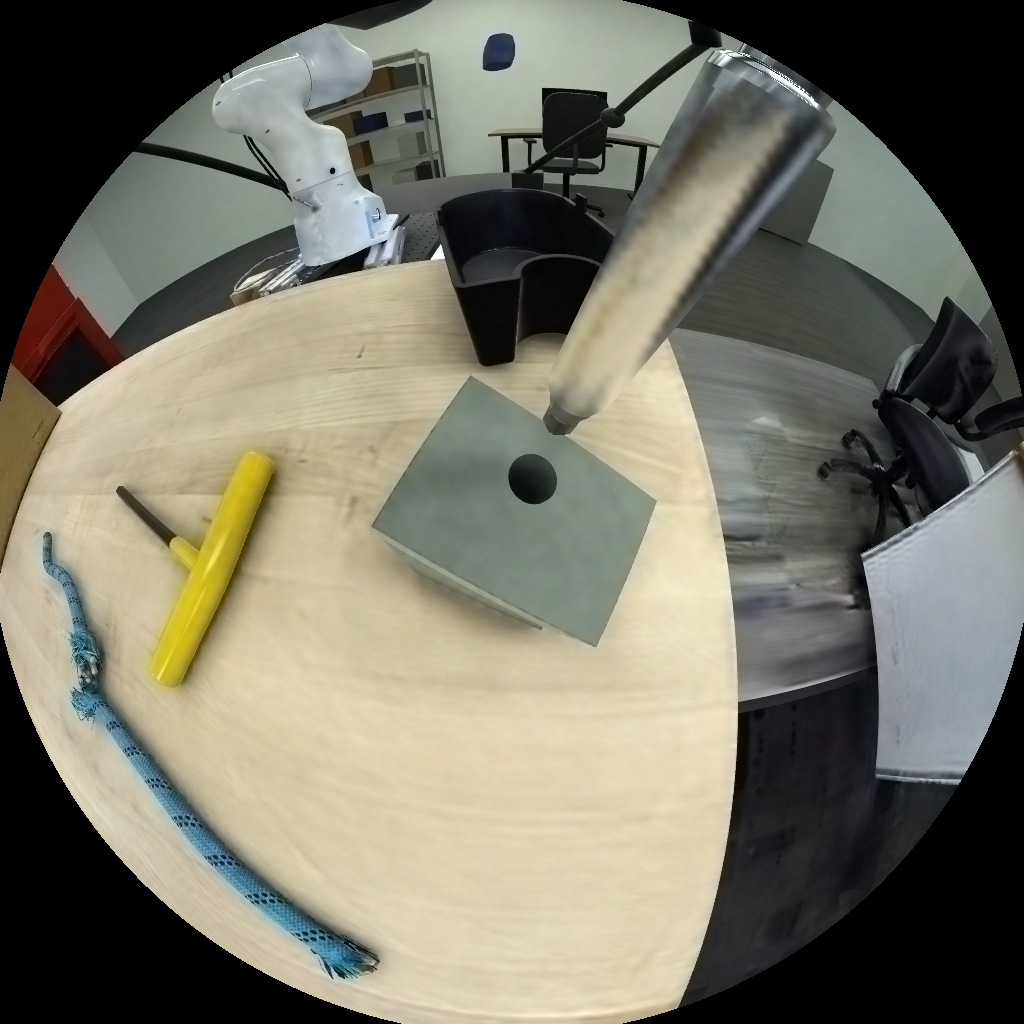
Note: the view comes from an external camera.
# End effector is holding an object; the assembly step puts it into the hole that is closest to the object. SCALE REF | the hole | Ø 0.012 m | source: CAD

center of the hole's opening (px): (533, 478)
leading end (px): (553, 429)
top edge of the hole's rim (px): (532, 453)
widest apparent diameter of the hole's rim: 52 px
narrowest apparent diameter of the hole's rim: 47 px
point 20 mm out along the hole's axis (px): (571, 453)
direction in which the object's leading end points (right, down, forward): [-0.17, 0.21, 0.96]
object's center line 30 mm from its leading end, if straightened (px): (654, 343)
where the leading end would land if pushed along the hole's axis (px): (521, 457)
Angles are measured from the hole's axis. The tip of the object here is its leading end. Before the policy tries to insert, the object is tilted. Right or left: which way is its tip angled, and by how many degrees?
Right, 8 degrees
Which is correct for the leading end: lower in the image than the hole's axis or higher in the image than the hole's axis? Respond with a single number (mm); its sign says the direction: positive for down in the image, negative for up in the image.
-4.8
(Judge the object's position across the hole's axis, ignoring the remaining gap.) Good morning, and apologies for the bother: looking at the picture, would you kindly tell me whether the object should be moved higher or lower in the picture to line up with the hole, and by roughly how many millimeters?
Lower, by 4.8 mm
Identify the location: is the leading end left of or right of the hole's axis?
left
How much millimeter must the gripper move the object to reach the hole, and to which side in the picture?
2.9 mm to the right
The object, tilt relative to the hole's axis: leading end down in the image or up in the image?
down
